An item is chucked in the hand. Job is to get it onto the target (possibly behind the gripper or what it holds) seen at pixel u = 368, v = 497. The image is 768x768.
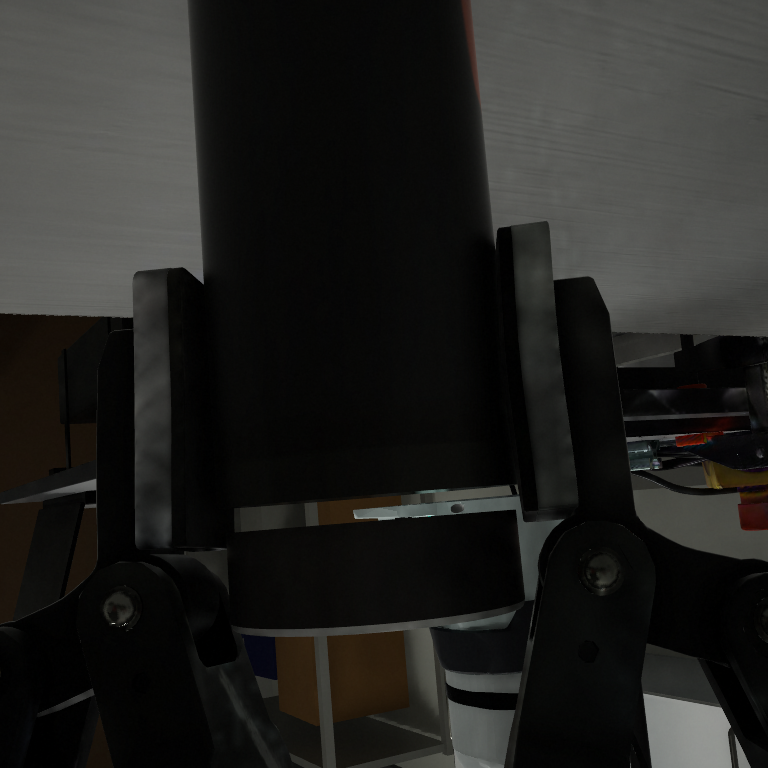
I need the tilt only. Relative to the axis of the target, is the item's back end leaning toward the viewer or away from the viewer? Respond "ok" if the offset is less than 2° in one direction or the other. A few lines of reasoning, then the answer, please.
If it were straight, the item would be seen about 91° from end-on
It's seen about 90° from end-on
Its back end leans 91 - 90 = 1° toward the viewer, so its leading end points away from the viewer
=> ok
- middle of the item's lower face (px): x=371, y=521
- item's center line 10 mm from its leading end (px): x=377, y=593
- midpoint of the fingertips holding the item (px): x=346, y=257
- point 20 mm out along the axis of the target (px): x=380, y=649
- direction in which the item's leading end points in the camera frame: [-0.08, -0.99, 0.15]
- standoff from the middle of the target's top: 3.3 mm
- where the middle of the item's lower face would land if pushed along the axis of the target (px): x=369, y=497
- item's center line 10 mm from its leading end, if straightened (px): x=377, y=593
